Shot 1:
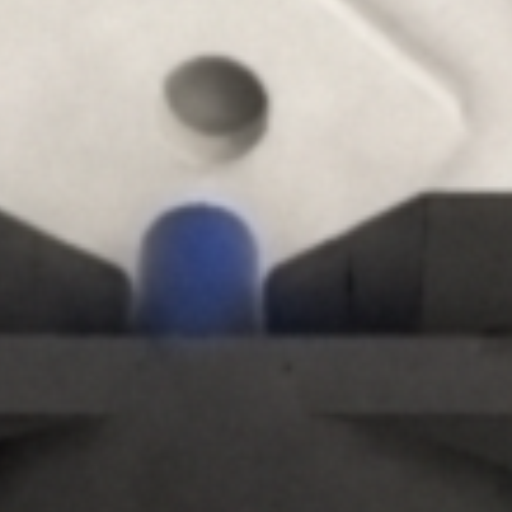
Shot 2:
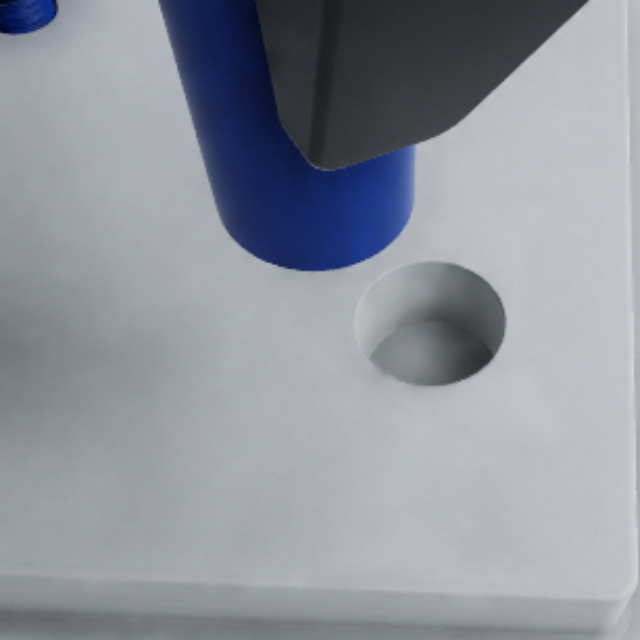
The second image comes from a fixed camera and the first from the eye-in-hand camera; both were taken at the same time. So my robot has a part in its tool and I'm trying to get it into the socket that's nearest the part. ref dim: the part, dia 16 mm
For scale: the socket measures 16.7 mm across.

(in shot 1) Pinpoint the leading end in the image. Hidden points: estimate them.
[198, 259]
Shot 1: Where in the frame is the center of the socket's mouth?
[211, 110]
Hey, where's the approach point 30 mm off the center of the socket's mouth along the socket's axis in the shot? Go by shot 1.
[197, 180]
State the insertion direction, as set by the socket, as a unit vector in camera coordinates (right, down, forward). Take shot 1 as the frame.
[0.03, -0.43, 0.90]
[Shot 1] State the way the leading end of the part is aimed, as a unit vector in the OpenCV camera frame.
[-0.04, -0.43, 0.90]
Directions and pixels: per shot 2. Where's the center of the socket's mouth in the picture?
[431, 320]
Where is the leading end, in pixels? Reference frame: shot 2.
[317, 193]
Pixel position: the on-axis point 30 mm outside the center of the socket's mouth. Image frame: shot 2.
[428, 141]
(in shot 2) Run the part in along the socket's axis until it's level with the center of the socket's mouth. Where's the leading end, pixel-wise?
[346, 368]
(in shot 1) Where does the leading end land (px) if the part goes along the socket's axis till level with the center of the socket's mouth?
[212, 180]
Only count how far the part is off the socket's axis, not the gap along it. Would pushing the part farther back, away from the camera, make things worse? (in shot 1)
Yes
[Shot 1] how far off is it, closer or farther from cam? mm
farther, 10.8 mm
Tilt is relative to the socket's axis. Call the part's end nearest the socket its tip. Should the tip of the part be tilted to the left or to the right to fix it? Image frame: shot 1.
The tip should be tilted to the right.
